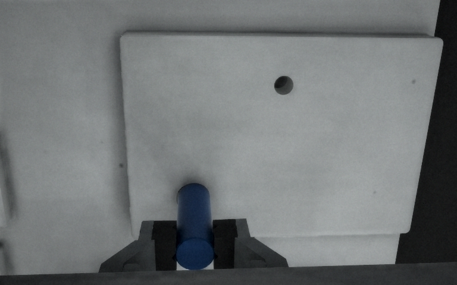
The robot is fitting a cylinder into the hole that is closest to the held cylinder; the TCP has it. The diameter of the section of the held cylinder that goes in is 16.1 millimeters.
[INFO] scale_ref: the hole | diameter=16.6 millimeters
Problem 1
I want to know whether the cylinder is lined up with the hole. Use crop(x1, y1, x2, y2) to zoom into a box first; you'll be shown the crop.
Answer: crop(140, 160, 250, 270)
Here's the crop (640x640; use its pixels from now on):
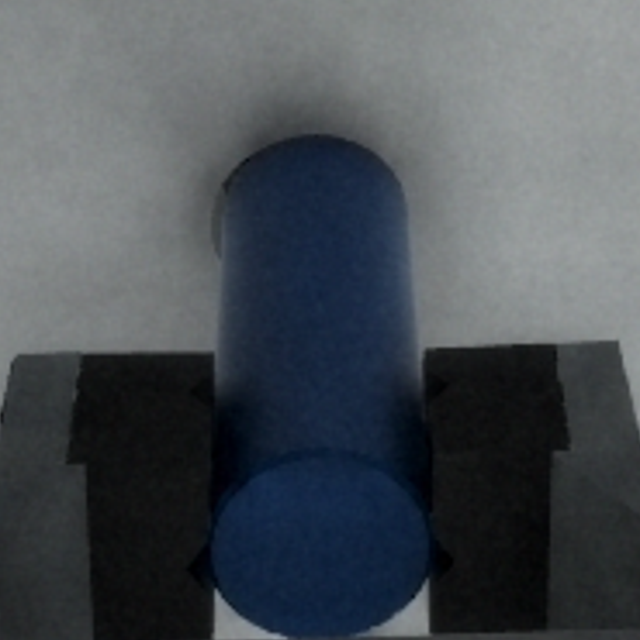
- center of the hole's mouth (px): (308, 226)
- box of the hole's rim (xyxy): [212, 140, 403, 310]
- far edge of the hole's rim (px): (308, 311)
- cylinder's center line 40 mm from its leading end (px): (317, 466)
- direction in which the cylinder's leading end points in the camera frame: [-0.07, -0.35, 0.93]
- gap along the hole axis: 1 mm
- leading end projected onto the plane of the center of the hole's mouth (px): (315, 207)
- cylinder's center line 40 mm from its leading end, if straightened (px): (317, 462)

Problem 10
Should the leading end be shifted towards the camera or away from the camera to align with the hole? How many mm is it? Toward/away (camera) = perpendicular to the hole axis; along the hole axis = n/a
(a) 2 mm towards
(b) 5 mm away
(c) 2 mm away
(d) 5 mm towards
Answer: c

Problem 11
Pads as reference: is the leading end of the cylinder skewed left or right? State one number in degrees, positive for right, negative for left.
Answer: 0
